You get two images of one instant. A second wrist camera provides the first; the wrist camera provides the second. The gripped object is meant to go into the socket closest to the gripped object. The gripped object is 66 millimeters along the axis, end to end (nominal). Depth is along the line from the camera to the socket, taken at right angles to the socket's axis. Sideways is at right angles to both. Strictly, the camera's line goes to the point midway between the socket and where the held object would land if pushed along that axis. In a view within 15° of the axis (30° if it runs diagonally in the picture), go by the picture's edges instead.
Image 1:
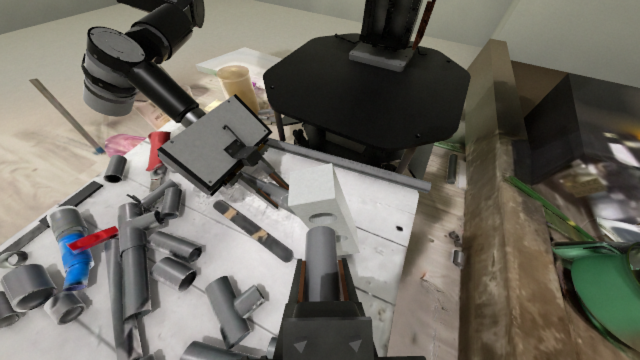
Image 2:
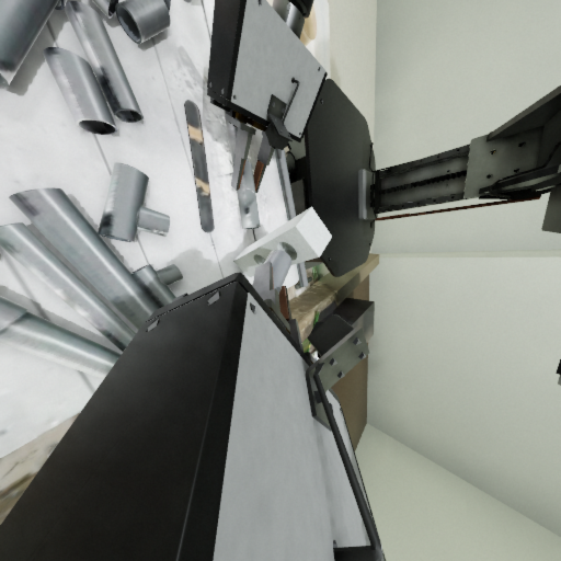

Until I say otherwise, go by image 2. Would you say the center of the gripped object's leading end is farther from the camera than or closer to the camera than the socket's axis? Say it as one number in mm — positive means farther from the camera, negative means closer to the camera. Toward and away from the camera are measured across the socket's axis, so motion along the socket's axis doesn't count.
-4
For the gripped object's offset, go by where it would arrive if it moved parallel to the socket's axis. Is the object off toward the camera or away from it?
toward
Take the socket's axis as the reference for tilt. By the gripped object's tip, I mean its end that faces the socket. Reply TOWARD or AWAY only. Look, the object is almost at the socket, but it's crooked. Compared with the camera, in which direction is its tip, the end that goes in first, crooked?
AWAY
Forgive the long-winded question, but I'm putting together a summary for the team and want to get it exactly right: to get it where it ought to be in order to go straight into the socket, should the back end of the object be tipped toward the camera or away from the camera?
Away
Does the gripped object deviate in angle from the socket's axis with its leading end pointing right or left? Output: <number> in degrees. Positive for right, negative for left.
-8
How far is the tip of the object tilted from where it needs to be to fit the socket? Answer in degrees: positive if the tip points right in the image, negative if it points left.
-8°
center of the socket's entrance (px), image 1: (322, 218)
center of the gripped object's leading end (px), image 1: (320, 234)
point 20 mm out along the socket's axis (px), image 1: (323, 238)
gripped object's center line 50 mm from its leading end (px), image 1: (322, 290)
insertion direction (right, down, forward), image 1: [-0.04, -0.81, 0.58]
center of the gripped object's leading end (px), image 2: (280, 259)
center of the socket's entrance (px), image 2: (287, 251)
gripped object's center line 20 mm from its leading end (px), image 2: (275, 270)
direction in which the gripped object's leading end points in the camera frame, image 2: [0.30, -0.71, 0.64]
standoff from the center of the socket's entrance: 18 mm
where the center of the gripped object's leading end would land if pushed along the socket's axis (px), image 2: (288, 249)
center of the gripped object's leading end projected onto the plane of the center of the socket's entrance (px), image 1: (320, 217)
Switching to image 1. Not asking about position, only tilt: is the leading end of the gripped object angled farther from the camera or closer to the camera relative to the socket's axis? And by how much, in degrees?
farther, 15 degrees
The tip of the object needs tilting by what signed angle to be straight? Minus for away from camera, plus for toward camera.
+15°
